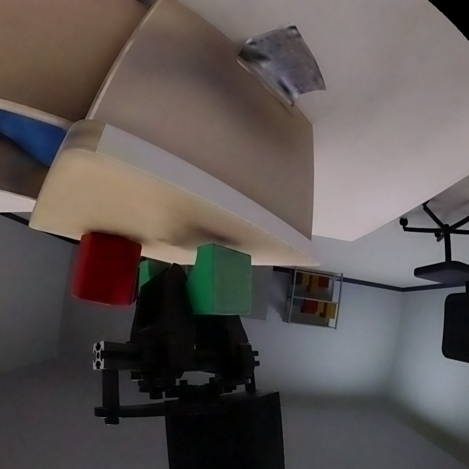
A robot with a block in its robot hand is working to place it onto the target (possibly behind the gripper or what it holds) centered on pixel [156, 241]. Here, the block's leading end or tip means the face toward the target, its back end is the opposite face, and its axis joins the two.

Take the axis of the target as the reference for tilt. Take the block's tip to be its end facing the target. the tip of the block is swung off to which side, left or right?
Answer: left

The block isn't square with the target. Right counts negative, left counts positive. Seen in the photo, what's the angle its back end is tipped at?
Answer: -7°

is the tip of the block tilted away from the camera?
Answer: yes

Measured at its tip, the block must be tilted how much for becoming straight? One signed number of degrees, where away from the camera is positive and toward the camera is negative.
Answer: -5°

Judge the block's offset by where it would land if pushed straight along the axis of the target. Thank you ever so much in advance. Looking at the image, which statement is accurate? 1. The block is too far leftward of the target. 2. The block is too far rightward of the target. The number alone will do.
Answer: 2

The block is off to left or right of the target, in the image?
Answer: Right

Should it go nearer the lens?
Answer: No

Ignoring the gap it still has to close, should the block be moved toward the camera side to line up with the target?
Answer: No
